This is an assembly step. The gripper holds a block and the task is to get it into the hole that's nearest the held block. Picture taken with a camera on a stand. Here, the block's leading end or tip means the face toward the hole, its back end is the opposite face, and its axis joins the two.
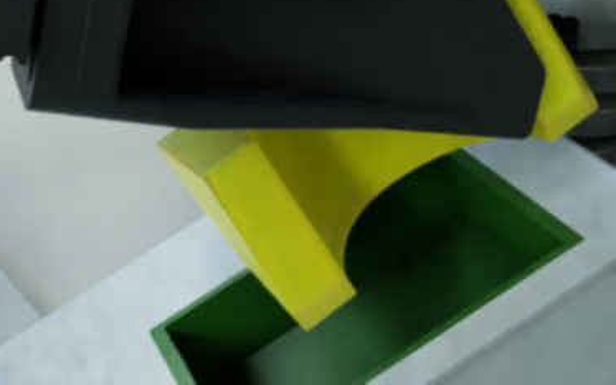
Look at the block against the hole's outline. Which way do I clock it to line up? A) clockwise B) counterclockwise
A
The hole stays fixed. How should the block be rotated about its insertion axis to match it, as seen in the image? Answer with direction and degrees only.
clockwise 2 degrees
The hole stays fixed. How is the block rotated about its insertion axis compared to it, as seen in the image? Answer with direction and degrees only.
counterclockwise 2 degrees
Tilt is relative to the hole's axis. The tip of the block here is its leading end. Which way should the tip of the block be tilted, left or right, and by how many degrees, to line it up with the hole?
Left, 8 degrees
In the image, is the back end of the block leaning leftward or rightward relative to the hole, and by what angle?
Leftward, 8°
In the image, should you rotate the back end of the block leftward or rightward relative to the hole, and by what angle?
Rightward, 8°
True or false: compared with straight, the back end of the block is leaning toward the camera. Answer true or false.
false
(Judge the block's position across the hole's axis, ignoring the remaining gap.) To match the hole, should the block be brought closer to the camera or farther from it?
Closer
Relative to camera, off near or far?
Far
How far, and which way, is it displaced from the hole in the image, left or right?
16 mm right
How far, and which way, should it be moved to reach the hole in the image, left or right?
16 mm left
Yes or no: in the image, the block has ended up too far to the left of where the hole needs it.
No
